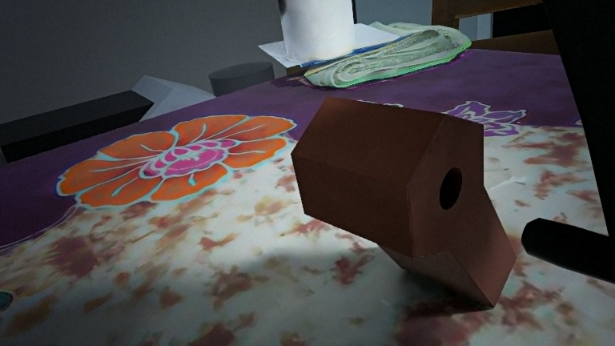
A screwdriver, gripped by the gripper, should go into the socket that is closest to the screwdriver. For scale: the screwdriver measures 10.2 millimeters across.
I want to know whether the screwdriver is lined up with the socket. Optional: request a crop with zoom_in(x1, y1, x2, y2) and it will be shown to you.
zoom_in(315, 46, 615, 346)
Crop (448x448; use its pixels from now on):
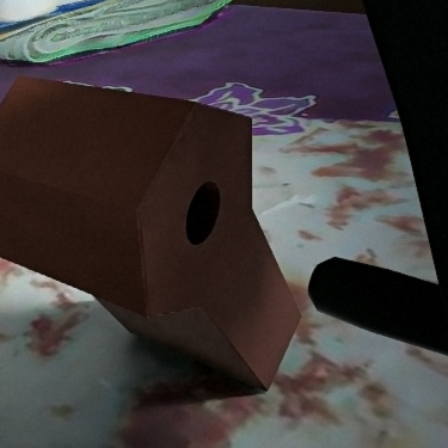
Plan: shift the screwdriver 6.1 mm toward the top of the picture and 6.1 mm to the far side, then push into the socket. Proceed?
Yes. It's already straight, so go ahead.
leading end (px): (315, 280)
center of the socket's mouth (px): (203, 213)
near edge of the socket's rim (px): (188, 208)
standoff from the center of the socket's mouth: 25.2 mm
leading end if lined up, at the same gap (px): (336, 249)
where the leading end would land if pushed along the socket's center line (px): (180, 239)
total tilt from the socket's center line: 1 deg
